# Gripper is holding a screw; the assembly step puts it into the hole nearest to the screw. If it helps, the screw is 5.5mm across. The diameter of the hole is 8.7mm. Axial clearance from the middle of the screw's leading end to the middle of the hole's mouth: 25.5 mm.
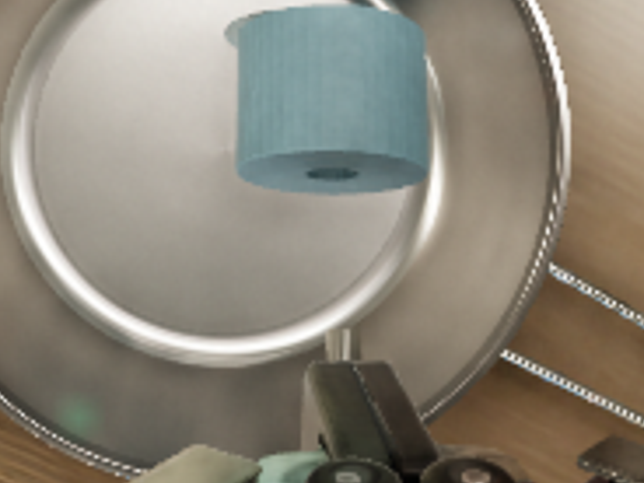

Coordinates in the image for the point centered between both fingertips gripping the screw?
(347,408)

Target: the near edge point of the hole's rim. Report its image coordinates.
(332,168)

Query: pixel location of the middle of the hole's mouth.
(332,174)

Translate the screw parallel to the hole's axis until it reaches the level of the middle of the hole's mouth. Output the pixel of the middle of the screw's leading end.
(344,175)

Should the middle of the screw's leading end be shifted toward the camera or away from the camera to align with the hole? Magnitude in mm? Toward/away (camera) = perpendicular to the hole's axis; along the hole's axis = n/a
Unclear from this view: somewhere between 5.0 mm toward and 6.0 mm away. I'd look again from closer, or from another side.

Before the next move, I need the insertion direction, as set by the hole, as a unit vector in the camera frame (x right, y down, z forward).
[0.03, -1.00, 0.06]

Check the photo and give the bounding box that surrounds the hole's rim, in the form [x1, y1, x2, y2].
[305, 168, 358, 180]

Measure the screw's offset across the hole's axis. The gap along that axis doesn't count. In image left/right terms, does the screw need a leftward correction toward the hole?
Yes

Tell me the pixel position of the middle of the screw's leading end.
(343,329)

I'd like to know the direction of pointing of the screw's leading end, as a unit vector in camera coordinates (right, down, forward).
[-0.03, -0.99, 0.10]

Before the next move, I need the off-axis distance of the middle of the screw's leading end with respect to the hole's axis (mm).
2.1
